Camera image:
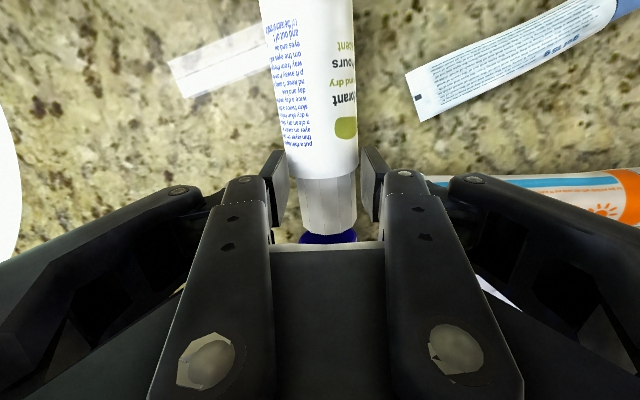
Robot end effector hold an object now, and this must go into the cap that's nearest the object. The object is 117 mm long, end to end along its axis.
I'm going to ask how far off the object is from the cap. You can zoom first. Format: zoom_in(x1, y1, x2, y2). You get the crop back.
zoom_in(150, 20, 530, 400)
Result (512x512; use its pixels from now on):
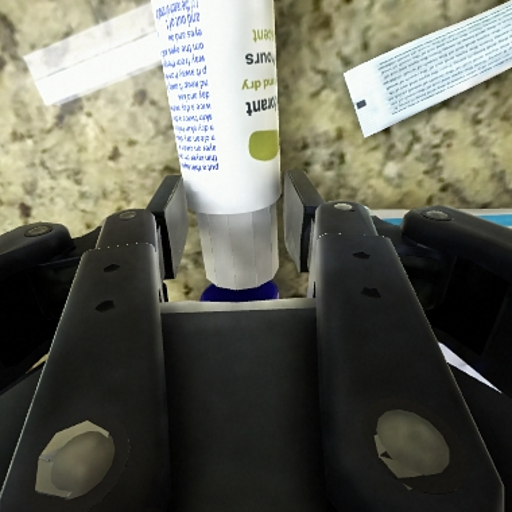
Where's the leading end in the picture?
(241, 267)
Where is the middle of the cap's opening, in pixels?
(239, 292)
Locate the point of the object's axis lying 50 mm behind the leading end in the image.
(229, 154)
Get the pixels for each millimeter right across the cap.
2.1
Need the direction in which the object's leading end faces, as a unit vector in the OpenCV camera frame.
[0.11, 0.88, 0.47]
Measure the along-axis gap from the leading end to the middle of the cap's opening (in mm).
14.1 mm
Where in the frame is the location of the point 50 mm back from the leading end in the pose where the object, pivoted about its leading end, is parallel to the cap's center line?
(228, 151)
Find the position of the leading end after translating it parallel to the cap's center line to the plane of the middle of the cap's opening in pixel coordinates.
(244, 295)
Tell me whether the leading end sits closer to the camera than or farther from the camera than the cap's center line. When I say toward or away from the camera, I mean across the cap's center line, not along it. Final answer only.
closer
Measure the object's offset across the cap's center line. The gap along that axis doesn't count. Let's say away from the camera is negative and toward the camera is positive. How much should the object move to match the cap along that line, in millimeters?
-3.9 mm
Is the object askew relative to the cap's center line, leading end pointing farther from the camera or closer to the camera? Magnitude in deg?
farther, 9°
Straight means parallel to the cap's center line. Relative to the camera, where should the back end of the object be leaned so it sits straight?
Away from the camera
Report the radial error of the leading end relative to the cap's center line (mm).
4.6 mm
